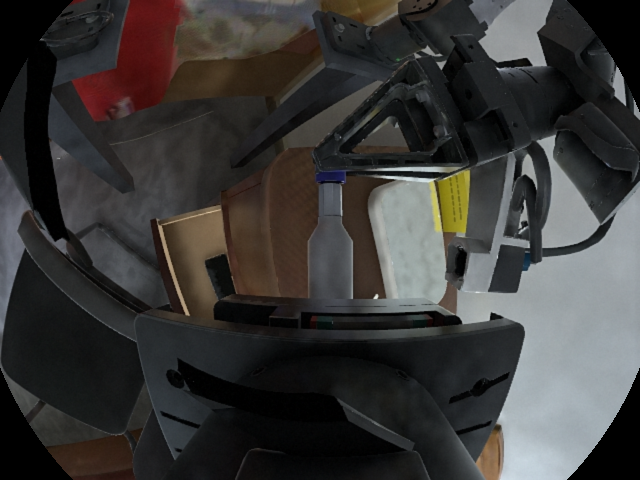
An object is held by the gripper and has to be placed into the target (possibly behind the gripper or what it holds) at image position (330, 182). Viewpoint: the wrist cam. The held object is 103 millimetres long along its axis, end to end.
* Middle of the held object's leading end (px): [330, 186]
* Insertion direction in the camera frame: [0.00, -0.99, -0.11]
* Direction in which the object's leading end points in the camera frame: [-0.01, -1.00, 0.03]
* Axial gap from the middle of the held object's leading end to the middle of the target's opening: 2 mm
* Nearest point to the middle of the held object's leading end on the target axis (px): [330, 185]
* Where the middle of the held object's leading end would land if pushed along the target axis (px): [330, 182]
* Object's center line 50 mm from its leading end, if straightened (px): [330, 269]

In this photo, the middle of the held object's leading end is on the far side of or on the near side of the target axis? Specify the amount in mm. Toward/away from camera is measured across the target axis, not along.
Hard to tell from this view: probably between 3 mm to the near side and 16 mm to the far side. A closer look or another angle would help.

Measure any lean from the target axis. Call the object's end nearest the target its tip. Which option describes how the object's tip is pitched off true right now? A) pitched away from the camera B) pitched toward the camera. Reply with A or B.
A
